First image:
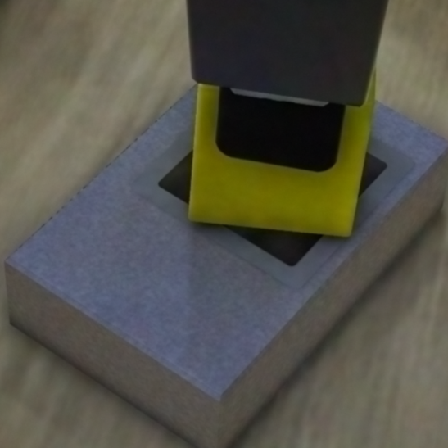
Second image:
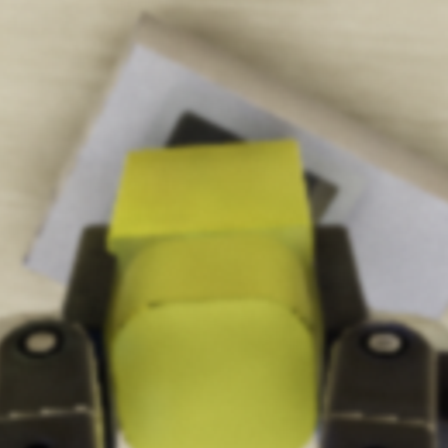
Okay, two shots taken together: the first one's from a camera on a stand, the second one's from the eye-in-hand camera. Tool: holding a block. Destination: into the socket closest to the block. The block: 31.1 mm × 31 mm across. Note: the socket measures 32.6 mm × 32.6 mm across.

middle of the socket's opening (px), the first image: (273, 174)
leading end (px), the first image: (274, 166)
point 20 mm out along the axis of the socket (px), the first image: (279, 105)
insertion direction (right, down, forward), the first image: [-0.07, 0.66, 0.75]
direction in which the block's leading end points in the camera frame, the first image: [-0.10, 0.66, 0.75]
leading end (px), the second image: (218, 223)
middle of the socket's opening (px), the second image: (222, 220)
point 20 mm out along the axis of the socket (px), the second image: (221, 269)
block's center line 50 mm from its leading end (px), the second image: (216, 360)
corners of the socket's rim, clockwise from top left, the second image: (184, 108), (341, 187), (256, 322), (106, 252)
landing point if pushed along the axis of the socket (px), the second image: (218, 220)
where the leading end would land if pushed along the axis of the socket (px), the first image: (274, 171)
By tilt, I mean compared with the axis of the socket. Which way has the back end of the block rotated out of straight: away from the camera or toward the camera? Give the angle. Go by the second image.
Toward the camera, 2°
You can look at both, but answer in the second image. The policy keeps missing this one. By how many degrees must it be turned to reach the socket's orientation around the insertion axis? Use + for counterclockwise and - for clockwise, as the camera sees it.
-32°
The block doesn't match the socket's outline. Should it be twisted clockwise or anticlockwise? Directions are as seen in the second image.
clockwise
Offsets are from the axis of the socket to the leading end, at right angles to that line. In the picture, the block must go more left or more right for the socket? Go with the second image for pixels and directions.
More right
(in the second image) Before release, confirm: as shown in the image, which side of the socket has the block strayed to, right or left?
Left
